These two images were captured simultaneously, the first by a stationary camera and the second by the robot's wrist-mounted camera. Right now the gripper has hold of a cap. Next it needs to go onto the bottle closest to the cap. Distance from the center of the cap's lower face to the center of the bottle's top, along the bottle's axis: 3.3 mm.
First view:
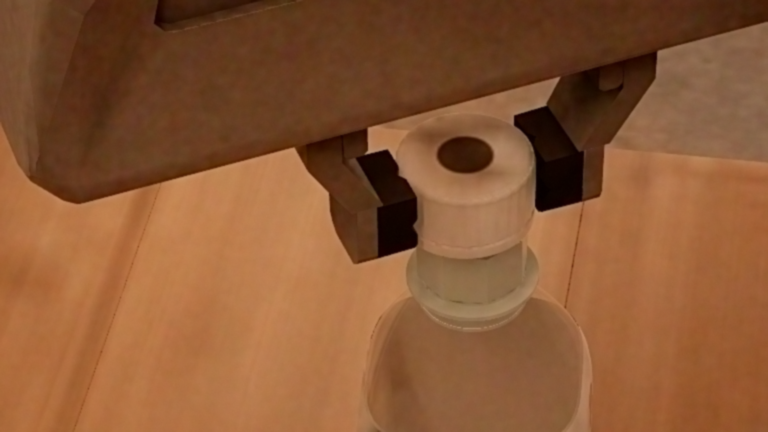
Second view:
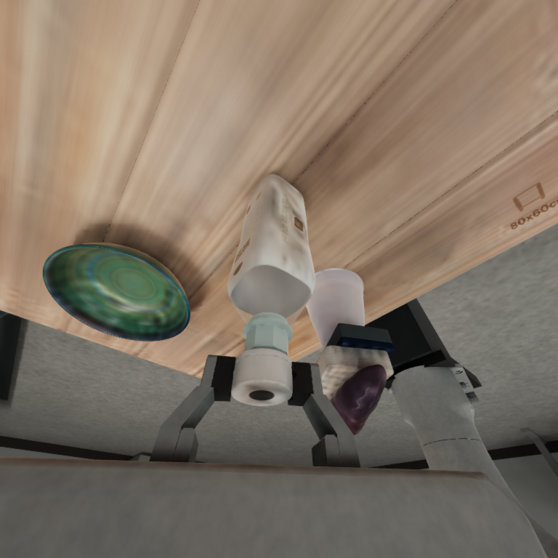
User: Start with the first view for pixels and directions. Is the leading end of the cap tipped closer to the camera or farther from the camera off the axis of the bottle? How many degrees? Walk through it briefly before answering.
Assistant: Leading end at (465, 213)
10 mm back along its center line: (465, 179)
If it were straight, that would be at (464, 180)
The difference has a component of 0.4 px farther from the camera
At about 2.96 px/mm, that's 0.4 / 2.96 = 0.1 mm
Its tail end leans asin(0.1 / 10) = 1° that way, so its leading end points closer to the camera
=> closer, 1 deg
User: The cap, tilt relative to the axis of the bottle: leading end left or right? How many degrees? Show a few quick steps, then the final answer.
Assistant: Leading end at (465, 213)
10 mm back along its center line: (465, 179)
If it were straight, that would be at (464, 180)
The difference has a component of 0.7 px right
At about 4.45 px/mm, that's 0.7 / 4.45 = 0.2 mm
Its tail end leans asin(0.2 / 10) = 1° that way, so its leading end points left
=> left, 1 deg
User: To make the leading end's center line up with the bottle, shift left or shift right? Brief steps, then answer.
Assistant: Leading end at (465, 213), bottle at (471, 221)
Gap along the axis ≈ 3.3 mm
Pushed straight on, it lands at (465, 223)
Its miss has a component of 6.0 px left
Scale that way ≈ 4.38 px/mm
Offset = 6.0 / 4.38 = 1.4 mm
=> right
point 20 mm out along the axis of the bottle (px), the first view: (470, 155)
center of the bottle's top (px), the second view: (266, 357)
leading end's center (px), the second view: (263, 362)
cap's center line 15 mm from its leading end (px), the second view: (261, 390)
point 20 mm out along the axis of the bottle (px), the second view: (264, 394)
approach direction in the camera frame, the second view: [0.02, -0.67, 0.74]
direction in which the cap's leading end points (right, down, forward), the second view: [0.00, -0.67, 0.74]
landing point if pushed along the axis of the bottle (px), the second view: (263, 357)
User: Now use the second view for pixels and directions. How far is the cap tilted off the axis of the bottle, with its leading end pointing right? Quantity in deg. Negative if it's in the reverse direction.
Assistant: -1
